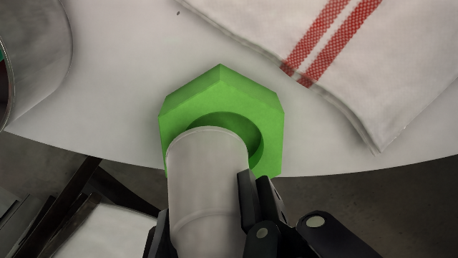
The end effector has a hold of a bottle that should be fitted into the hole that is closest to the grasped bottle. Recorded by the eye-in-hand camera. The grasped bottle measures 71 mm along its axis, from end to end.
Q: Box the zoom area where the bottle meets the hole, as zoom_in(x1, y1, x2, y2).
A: zoom_in(110, 8, 360, 258)
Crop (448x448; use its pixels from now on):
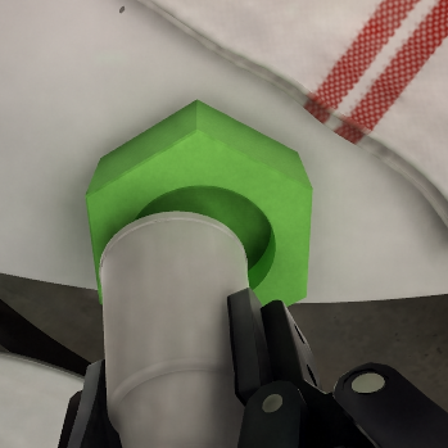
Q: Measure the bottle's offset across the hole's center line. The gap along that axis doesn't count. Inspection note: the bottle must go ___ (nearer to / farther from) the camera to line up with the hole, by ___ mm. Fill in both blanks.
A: Nearer to, 3.2 mm
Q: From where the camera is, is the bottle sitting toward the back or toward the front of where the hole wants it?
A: back
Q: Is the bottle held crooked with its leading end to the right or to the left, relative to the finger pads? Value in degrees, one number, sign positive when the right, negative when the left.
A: 0
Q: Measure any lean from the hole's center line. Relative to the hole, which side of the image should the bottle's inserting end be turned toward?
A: Right
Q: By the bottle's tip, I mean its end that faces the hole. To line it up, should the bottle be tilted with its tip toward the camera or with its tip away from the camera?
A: Tilt it 7° with its tip away from the camera.
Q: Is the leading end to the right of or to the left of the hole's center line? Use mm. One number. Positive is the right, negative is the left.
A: -8.5
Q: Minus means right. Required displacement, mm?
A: -8.5 mm
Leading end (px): (174, 268)
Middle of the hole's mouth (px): (201, 249)
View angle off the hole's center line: 30°
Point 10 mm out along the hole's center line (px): (201, 266)
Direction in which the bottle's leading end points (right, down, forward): [-0.10, -0.56, 0.82]
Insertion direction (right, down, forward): [-0.02, -0.46, 0.89]
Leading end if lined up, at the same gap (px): (201, 260)
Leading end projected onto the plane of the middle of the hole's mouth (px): (174, 257)
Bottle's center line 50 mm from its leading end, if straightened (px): (166, 379)
